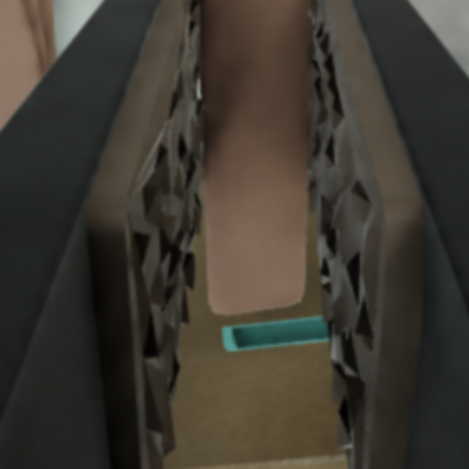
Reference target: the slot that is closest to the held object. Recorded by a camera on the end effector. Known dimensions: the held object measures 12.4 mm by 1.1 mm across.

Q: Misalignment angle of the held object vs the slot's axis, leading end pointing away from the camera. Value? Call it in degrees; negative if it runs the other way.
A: -3
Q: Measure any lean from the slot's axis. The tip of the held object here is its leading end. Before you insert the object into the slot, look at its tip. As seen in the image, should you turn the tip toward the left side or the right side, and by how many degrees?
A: The right side, 11 degrees
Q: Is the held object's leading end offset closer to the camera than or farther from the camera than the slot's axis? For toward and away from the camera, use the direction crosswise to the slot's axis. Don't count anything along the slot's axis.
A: closer
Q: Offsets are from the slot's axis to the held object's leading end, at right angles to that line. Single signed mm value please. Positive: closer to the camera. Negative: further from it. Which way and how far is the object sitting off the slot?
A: 5
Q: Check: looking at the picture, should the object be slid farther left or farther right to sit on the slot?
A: Farther right
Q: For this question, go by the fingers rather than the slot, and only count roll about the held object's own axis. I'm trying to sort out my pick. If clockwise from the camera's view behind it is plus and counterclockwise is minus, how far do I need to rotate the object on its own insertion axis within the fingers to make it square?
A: 11°
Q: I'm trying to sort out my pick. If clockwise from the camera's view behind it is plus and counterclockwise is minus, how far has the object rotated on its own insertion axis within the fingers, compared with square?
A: -11°
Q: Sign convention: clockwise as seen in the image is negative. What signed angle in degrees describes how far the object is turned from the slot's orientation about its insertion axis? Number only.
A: 13
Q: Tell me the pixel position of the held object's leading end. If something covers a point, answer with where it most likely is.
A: (258, 310)
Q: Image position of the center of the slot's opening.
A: (283, 332)
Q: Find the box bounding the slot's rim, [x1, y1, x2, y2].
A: [231, 316, 335, 348]
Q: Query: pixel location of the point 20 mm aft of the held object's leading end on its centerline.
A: (257, 177)
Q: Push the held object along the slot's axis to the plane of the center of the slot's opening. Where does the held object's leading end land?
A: (272, 364)
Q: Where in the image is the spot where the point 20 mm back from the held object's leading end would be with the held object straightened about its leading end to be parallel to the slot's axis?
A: (225, 189)
